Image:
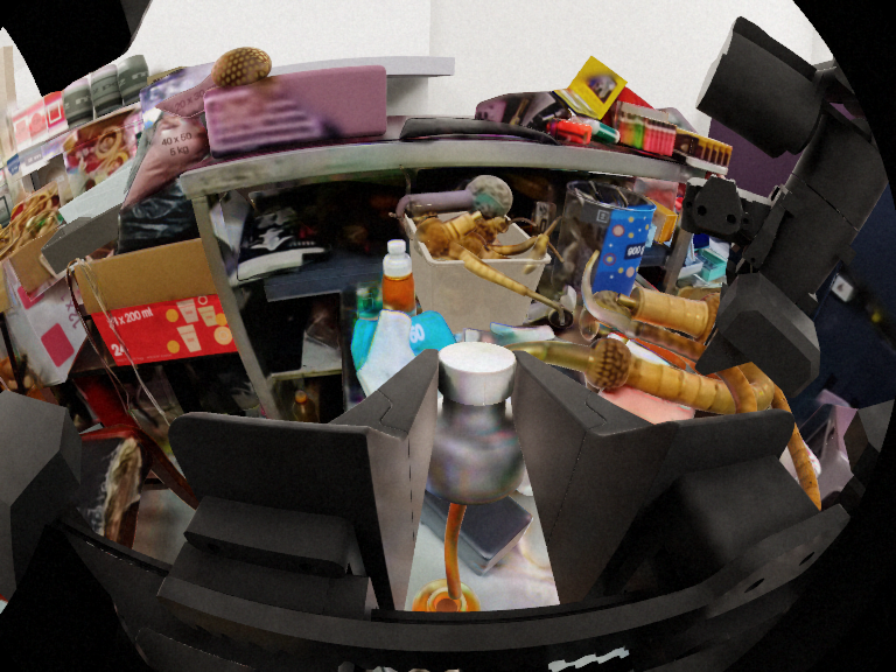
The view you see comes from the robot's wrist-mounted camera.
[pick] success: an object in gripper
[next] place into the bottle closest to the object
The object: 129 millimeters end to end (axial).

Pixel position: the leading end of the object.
(454, 594)
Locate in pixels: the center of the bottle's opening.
(447, 603)
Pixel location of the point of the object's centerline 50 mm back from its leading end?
(459, 535)
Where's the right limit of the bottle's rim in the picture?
(461, 603)
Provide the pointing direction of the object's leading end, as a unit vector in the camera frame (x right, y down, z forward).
[-0.03, 0.94, 0.35]
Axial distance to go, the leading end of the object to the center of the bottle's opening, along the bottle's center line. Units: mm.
Hard to tell when looking along the axis: probably 13 to 36 mm. A look from the side would settle it.
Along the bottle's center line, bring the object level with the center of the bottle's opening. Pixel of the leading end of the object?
(452, 603)
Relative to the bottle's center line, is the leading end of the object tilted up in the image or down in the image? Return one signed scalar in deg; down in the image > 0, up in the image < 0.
17
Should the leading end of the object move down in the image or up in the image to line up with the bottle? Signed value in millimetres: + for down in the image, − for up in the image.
-0.3
